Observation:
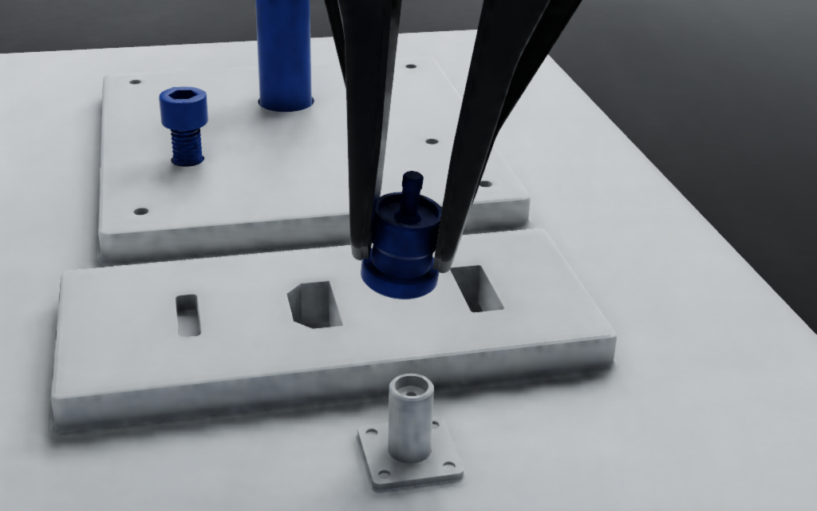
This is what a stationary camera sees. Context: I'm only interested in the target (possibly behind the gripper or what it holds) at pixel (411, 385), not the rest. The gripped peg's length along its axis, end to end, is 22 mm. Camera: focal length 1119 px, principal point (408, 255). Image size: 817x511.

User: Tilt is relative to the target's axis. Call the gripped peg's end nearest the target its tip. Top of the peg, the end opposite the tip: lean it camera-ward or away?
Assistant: Away
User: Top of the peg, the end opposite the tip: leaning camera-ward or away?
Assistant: Camera-ward
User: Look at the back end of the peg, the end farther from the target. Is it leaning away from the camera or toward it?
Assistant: Toward it
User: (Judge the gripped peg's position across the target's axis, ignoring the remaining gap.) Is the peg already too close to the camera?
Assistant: No
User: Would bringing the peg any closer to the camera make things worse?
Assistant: No
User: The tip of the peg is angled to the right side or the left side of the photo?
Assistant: It is angled to the left side.
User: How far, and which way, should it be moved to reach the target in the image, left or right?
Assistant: 2.9 mm right
